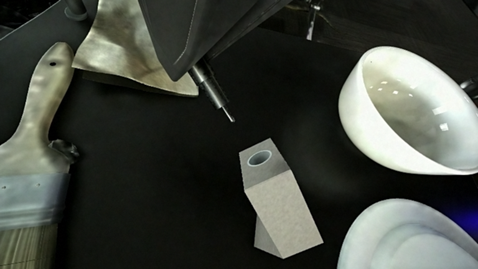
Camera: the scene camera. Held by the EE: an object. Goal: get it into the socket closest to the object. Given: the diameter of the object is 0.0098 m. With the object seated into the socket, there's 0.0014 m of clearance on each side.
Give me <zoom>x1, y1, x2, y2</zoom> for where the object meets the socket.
<zoom>140, 0, 330, 190</zoom>
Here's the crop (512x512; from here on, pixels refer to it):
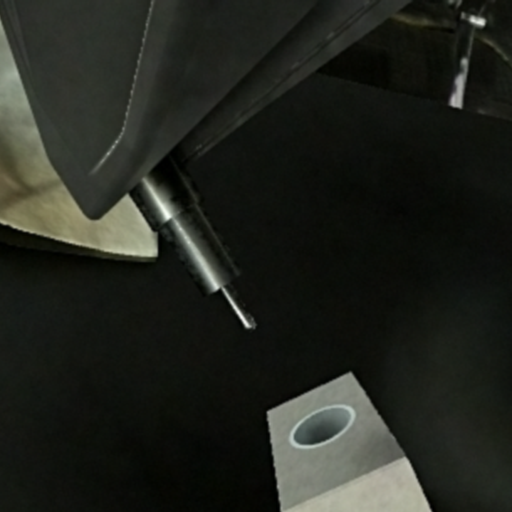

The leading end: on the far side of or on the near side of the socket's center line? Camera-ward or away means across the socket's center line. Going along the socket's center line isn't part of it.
near side

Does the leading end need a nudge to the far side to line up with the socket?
yes

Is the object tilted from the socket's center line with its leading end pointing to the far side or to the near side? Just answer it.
near side

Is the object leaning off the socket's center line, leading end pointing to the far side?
no

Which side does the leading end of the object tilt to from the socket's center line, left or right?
right

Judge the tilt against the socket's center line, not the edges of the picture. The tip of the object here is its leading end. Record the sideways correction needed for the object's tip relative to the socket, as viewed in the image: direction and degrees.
Left, 5°

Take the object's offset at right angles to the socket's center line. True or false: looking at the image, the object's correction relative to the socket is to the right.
True

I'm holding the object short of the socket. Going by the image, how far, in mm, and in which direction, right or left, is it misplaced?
3.5 mm, left
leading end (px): [252, 330]
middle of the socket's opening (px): [321, 425]
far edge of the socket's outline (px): [315, 413]
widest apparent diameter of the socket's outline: 62 px
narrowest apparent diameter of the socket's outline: 29 px
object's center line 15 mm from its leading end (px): [203, 254]
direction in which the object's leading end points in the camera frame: [0.52, 0.82, 0.24]
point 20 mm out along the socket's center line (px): [279, 341]
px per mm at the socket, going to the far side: 2.3
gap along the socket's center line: 26.5 mm
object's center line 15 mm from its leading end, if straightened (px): [210, 250]
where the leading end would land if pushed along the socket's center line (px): [315, 451]
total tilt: 6°
